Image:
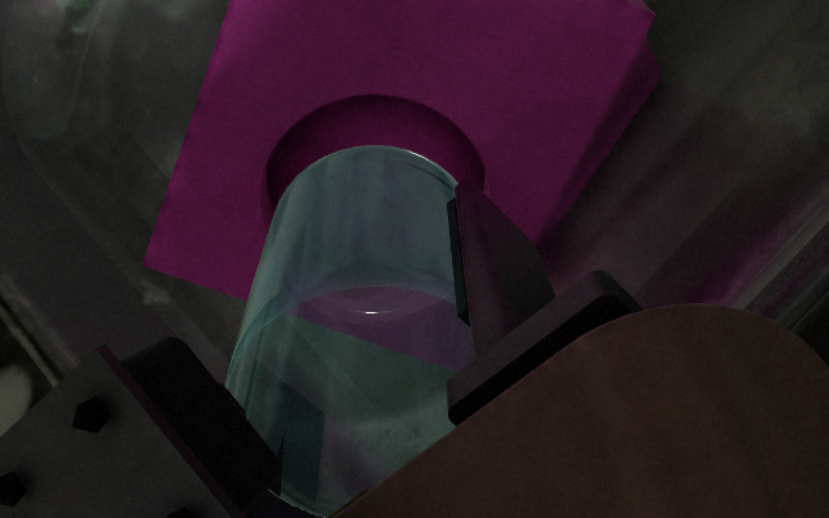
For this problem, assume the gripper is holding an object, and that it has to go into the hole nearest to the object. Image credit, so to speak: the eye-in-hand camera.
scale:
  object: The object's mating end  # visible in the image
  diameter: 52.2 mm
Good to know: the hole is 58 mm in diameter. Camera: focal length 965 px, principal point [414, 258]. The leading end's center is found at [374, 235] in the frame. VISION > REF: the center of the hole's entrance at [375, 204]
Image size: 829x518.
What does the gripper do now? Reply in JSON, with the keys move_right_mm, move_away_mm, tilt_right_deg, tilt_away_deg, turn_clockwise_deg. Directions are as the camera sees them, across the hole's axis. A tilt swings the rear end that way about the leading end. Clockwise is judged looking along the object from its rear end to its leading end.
{"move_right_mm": 0.1, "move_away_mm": -5.5, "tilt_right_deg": -1, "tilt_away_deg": 0, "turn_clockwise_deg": 0}
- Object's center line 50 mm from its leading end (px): [375, 349]
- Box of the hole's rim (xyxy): [261, 94, 489, 301]
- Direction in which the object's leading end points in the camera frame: [-0.04, -0.49, 0.87]
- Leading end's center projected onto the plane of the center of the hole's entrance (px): [374, 223]
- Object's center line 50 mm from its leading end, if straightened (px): [373, 348]
